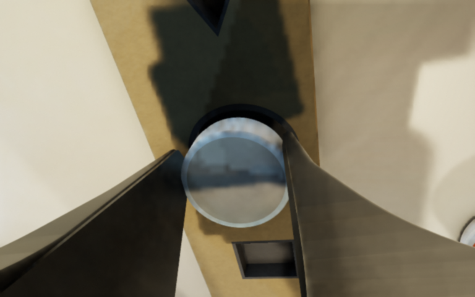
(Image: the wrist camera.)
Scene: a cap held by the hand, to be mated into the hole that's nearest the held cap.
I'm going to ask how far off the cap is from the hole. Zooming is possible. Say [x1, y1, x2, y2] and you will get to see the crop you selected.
[170, 40, 350, 220]
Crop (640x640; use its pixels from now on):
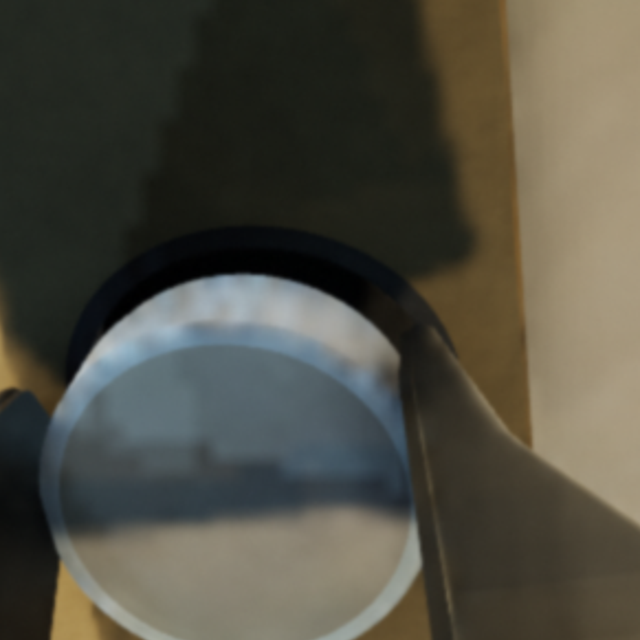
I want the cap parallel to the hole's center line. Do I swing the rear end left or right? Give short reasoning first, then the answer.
Leading end at x=249, y=439
10 mm back along its center line: x=237, y=485
If it were straight, that would be at x=240, y=500
The difference has a component of 4.5 px left
At about 9.83 px/mm, that's 4.5 / 9.83 = 0.5 mm
Its rear end leans asin(0.5 / 10) = 3° that way, so its leading end points right
Answer: right
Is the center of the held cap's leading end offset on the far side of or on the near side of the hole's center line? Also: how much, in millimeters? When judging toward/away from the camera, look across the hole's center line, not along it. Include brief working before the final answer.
Leading end at x=249, y=439, hole at x=261, y=402
Gap along the axis ≈ 10.5 mm
Pushed straight in, it lands at x=258, y=383
Its miss has a component of 18.2 px to the near side
Scale that way ≈ 6.88 px/mm
Offset = 18.2 / 6.88 = 2.6 mm
Answer: 2.6 mm to the near side
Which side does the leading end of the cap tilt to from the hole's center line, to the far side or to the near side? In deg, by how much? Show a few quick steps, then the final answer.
If it were straight, the cap would be seen about 39° from end-on
It's seen about 28° from end-on
Its rear end leans 39 - 28 = 11° to the near side, so its leading end points to the far side
Answer: 11 deg to the far side
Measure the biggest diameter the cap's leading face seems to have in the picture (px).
350
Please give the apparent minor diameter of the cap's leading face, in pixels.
307
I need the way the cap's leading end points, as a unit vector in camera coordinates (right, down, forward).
[0.13, -0.42, 0.90]
